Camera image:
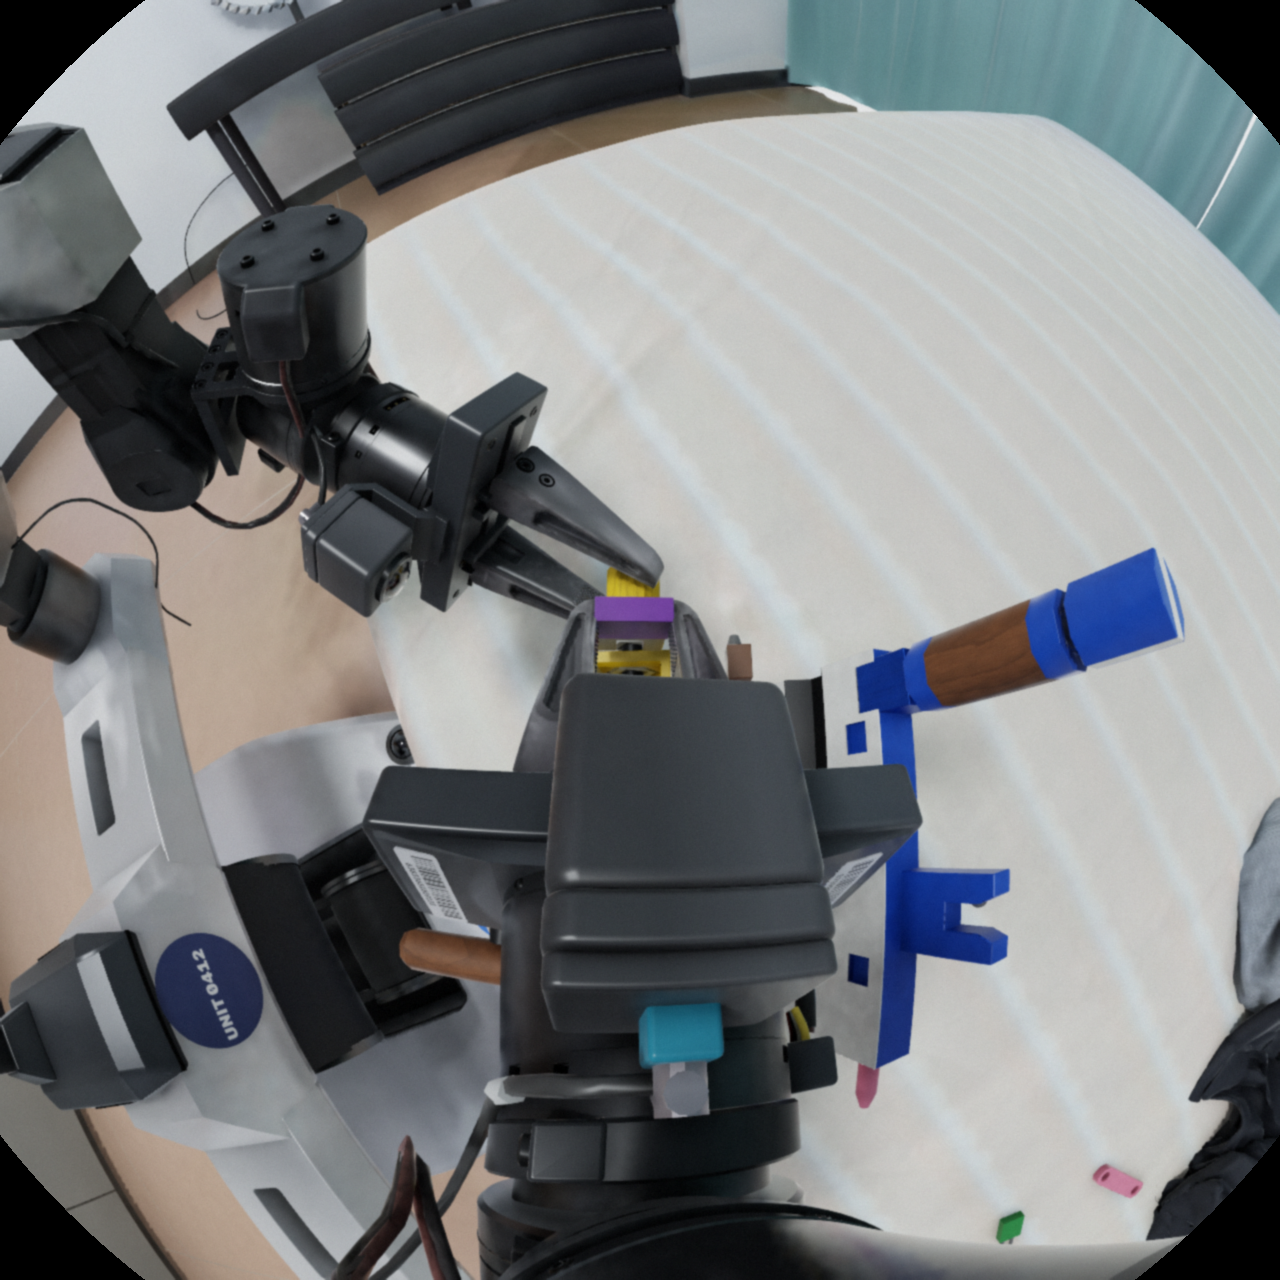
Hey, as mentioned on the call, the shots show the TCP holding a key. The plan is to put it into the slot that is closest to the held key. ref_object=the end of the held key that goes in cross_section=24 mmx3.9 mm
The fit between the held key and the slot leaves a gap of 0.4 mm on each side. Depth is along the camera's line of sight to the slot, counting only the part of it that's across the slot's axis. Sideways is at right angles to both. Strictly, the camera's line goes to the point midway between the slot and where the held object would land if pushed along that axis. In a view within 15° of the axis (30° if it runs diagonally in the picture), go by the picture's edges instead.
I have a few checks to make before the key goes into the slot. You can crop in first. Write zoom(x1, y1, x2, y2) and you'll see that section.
zoom(560, 570, 700, 710)
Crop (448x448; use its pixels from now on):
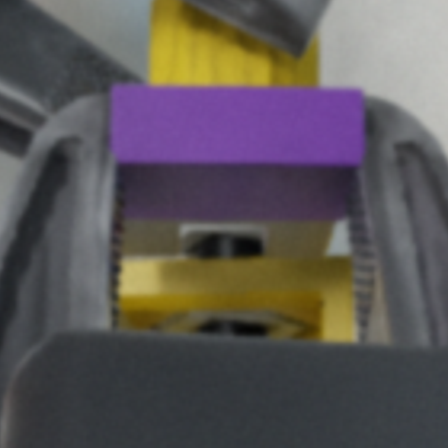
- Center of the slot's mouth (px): [218, 320]
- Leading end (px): [219, 250]
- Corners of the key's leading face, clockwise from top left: [123, 238], [315, 239], [316, 261], [123, 260]
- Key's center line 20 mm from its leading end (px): [227, 197]
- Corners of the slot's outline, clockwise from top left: [117, 297], [322, 292], [322, 344], [116, 348]
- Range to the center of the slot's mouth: 21.4 cm
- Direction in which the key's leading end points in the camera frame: [-0.06, 0.29, 0.95]
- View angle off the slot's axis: 16°
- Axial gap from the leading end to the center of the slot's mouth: 7.4 mm
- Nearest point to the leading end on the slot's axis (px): [210, 305]
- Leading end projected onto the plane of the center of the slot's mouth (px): [227, 266]
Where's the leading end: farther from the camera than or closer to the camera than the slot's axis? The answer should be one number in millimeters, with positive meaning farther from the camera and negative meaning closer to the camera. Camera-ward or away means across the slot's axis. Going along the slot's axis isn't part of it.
5.6
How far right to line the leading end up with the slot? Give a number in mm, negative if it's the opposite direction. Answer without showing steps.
-3.8
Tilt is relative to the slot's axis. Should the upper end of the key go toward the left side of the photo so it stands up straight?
Yes
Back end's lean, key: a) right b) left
a
